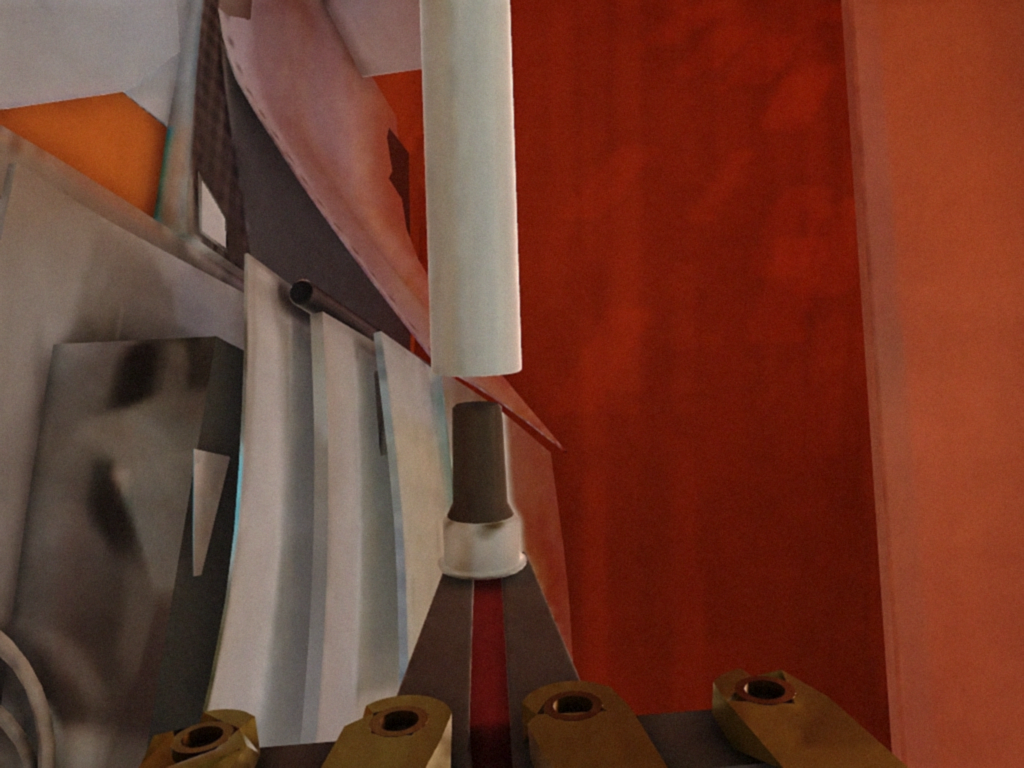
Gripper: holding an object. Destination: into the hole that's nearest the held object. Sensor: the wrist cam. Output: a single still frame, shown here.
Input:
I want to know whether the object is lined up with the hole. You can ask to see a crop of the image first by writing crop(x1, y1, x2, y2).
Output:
crop(340, 320, 590, 570)
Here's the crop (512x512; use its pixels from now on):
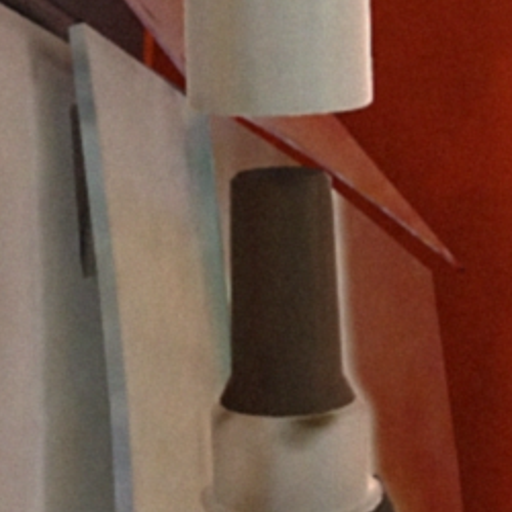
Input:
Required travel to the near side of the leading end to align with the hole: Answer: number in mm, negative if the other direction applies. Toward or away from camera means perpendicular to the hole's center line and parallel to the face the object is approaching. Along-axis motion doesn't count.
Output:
-1.8
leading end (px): (280, 172)
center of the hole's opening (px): (280, 104)
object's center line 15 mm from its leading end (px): (286, 354)
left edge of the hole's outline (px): (199, 108)
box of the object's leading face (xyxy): [229, 165, 331, 179]
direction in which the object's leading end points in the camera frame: [-0.03, -0.99, -0.12]
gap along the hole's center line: 5.3 mm
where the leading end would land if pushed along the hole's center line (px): (277, 107)
